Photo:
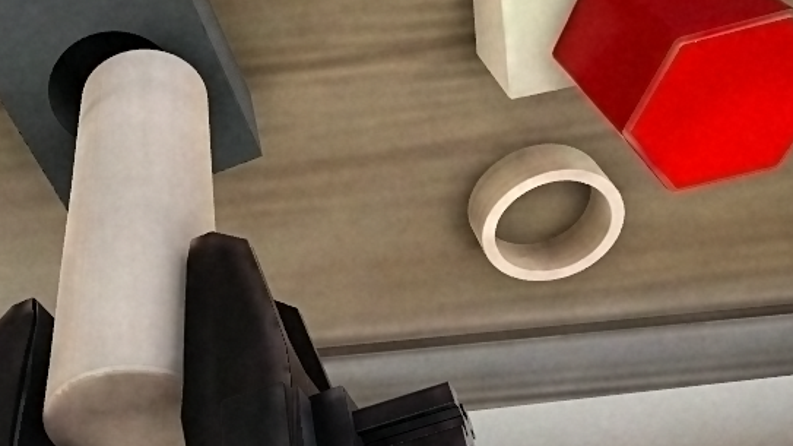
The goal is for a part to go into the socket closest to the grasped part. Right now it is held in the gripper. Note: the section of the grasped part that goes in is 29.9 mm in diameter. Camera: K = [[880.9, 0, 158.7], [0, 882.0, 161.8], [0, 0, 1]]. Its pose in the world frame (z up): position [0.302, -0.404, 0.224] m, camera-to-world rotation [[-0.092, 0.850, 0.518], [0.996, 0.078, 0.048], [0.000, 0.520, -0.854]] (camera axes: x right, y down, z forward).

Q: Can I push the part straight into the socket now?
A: No. Swing the part's rear end 8.8° closer to the camera, pivoting on its leading end. Shift the part 7 mm left. Then push it straight in.
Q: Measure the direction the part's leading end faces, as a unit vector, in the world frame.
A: [-0.15, 0.00, -0.99]
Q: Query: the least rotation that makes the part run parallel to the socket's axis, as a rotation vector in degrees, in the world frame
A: [0, -9, 0]
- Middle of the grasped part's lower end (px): (144, 100)
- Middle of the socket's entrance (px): (114, 92)
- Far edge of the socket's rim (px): (111, 150)
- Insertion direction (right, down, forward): [0.00, -0.52, 0.85]
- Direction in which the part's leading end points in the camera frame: [0.02, -0.64, 0.77]
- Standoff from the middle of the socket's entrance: 3 mm
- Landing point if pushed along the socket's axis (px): (145, 94)
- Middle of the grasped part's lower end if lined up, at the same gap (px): (114, 98)
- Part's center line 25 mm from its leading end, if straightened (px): (143, 154)
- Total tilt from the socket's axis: 8.8°
